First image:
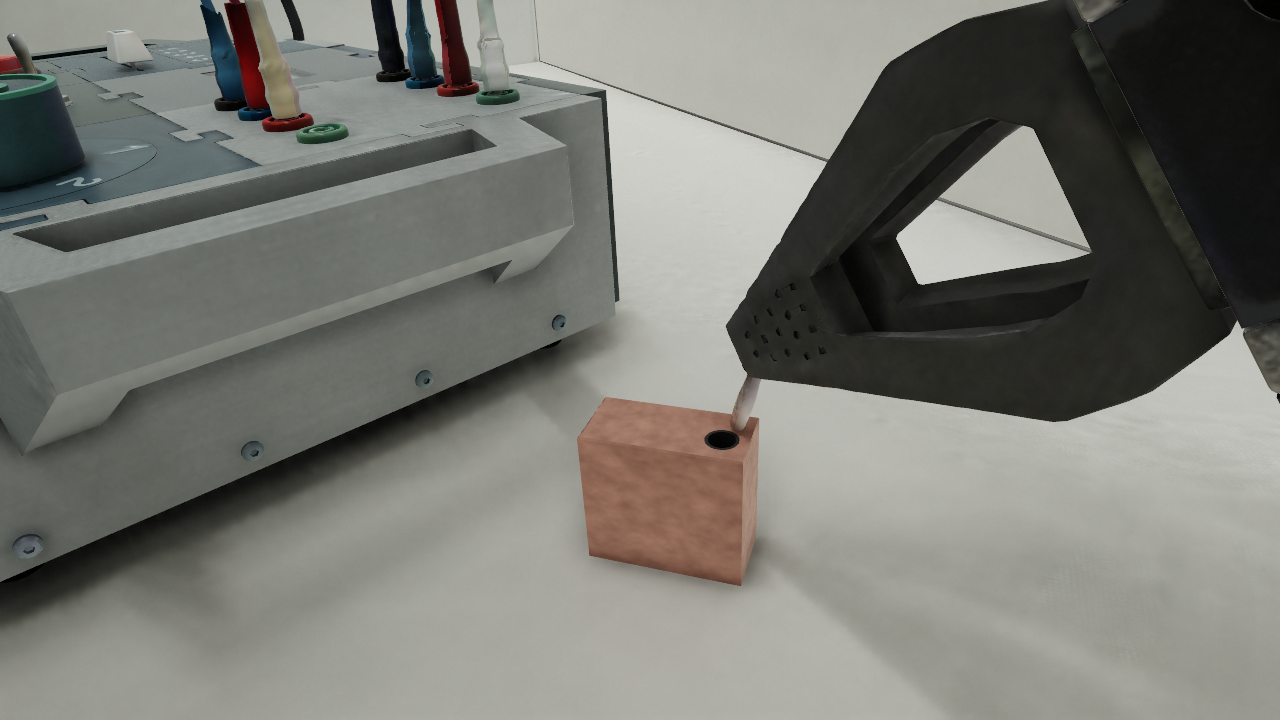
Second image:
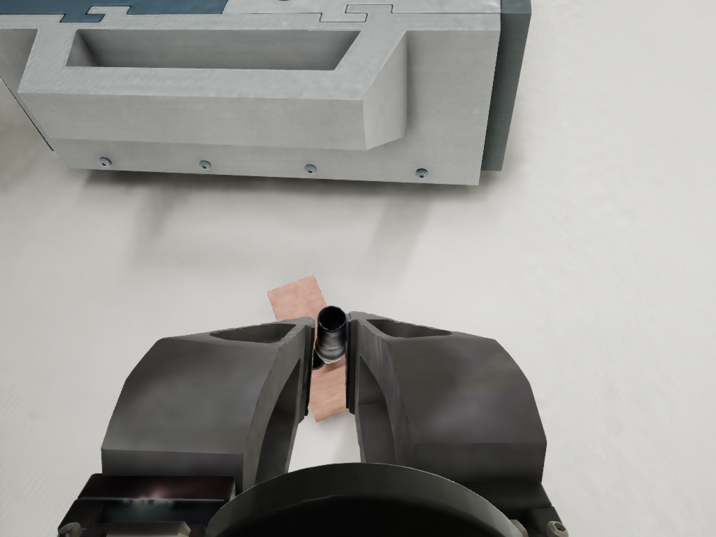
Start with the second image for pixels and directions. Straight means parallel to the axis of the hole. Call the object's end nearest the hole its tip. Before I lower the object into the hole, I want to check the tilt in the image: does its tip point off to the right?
No
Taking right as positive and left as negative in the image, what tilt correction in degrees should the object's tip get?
4.0°
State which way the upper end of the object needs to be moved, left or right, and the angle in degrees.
Left, 4.0 degrees
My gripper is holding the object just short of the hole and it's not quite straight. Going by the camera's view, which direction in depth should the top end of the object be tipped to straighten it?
Away from the camera
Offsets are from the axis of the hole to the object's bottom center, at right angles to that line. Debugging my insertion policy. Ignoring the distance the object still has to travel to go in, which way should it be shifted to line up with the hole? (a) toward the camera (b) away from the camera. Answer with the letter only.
b
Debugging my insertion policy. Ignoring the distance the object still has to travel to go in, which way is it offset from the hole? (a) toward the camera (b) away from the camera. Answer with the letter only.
a
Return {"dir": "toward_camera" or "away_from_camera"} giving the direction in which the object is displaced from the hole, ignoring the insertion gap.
{"dir": "toward_camera"}
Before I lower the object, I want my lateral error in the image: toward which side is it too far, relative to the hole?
The right.
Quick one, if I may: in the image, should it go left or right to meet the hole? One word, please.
left
